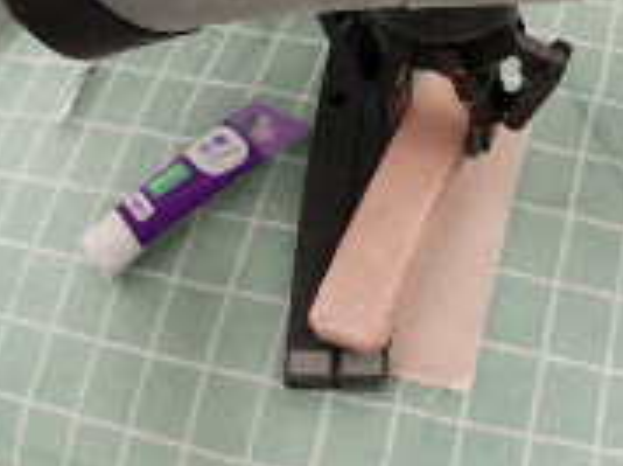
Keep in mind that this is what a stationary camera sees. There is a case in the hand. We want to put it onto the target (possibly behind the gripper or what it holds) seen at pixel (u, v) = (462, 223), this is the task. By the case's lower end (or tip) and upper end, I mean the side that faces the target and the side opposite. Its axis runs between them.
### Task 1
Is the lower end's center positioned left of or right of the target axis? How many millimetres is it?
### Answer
Left, 33 mm
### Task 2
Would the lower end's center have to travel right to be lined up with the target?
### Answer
Yes
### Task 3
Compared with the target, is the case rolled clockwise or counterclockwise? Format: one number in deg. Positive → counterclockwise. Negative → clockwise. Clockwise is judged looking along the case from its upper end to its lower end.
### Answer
-8.9
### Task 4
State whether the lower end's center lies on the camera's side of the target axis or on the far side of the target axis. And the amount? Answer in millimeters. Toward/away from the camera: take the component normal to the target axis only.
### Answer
Can't tell exactly from this view: probably between 5 mm to the far side and 16 mm to the far side. A closer look or another angle would help.
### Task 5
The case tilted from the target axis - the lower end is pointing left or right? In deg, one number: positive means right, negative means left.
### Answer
1.6
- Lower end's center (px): [409, 196]
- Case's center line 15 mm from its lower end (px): [407, 183]
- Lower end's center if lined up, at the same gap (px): [463, 210]
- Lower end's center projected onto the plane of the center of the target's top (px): [409, 209]
